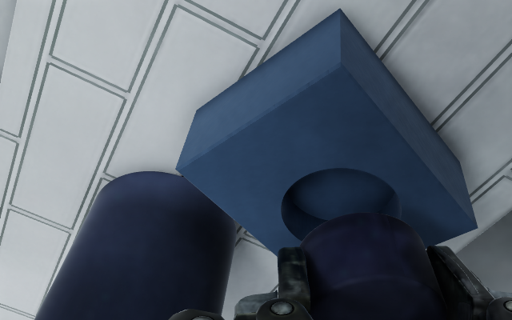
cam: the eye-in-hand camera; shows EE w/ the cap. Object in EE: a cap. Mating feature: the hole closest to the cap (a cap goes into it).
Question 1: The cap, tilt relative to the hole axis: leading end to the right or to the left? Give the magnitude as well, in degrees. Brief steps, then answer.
Leading end at [358, 260]
20 mm back along its center line: [369, 309]
If it were straight, that would be at [360, 312]
The difference has a component of 8.3 px to the right
At about 3.43 px/mm, that's 8.3 / 3.43 = 2.4 mm
Its tail end leans asin(2.4 / 20) = 7° that way, so its leading end points to the left
Answer: left, 7°
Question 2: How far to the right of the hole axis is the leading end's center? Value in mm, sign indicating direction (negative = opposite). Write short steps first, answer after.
Leading end at [358, 260], hole at [340, 213]
Gap along the axis ≈ 22.5 mm
Pushed straight in, it lands at [356, 211]
Its miss has a component of 16.7 px to the right
Scale that way ≈ 2.8 px/mm
Offset = 16.7 / 2.8 = 6.0 mm
Answer: 6.0
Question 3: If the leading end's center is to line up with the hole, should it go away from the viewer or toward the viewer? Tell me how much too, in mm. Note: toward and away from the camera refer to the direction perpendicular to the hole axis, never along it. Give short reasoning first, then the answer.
Leading end at [358, 260], hole at [340, 213]
Gap along the axis ≈ 22.5 mm
Pushed straight in, it lands at [356, 211]
Its miss has a component of 1.8 px toward the viewer
Scale that way ≈ 1.94 px/mm
Offset = 1.8 / 1.94 = 0.9 mm
Answer: away, 0.9 mm
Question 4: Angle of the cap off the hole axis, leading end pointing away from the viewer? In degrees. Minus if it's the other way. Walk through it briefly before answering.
If it were straight, the cap would be seen about 51° from end-on
It's seen about 46° from end-on
Its tail end leans 51 - 46 = 5° toward the viewer, so its leading end points away from the viewer
Answer: 5
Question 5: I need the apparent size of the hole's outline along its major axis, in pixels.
121 px
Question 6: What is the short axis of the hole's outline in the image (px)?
84 px
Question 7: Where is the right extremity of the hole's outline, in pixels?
[401, 212]
